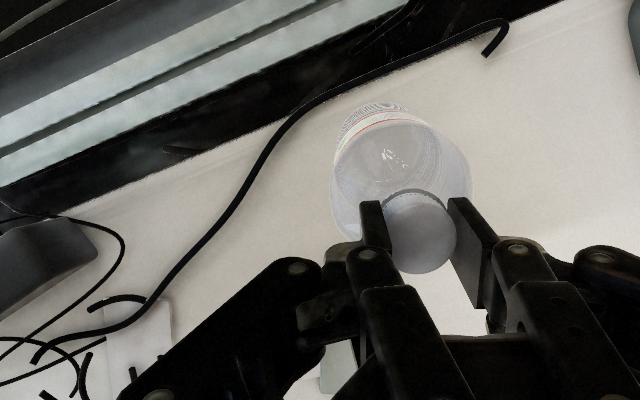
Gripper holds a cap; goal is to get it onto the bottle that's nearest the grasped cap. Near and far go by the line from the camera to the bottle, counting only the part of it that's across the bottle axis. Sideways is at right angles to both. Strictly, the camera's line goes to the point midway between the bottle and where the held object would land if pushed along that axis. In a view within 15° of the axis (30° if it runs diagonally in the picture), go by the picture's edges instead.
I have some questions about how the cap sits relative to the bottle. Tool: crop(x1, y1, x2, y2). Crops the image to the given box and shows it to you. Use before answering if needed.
crop(370, 150, 490, 270)
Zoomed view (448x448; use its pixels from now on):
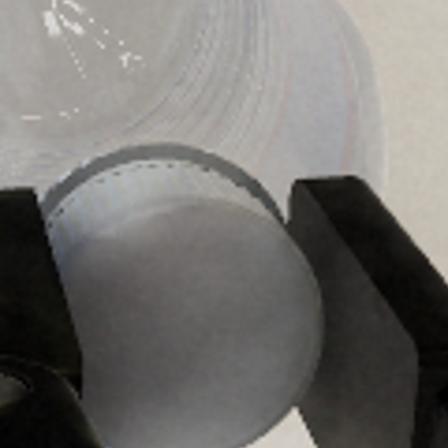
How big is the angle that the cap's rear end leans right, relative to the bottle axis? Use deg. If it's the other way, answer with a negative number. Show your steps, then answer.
Leading end at (151, 277)
10 mm back along its center line: (169, 312)
If it were straight, that would be at (165, 311)
The difference has a component of 4.0 px right
At about 11.03 px/mm, that's 4.0 / 11.03 = 0.4 mm
Its rear end leans asin(0.4 / 10) = 2° that way, so its leading end points left
Answer: 2
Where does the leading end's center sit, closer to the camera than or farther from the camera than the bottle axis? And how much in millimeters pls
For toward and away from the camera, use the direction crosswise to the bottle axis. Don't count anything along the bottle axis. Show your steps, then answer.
Leading end at (151, 277), bottle at (147, 246)
Gap along the axis ≈ 14.6 mm
Pushed straight on, it lands at (134, 233)
Its miss has a component of 16.8 px closer to the camera
Scale that way ≈ 9.06 px/mm
Offset = 16.8 / 9.06 = 1.9 mm
Answer: 1.9 mm closer
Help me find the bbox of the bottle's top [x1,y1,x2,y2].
[35, 137, 260, 351]
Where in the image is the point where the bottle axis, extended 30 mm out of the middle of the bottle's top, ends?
(188, 347)
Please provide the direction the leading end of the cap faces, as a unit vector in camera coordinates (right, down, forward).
[0.01, -0.28, 0.96]
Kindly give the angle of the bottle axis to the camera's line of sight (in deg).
19
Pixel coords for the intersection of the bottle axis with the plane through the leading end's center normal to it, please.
(165, 291)
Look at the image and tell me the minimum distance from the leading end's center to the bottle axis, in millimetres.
2.0
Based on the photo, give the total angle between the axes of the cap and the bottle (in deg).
2
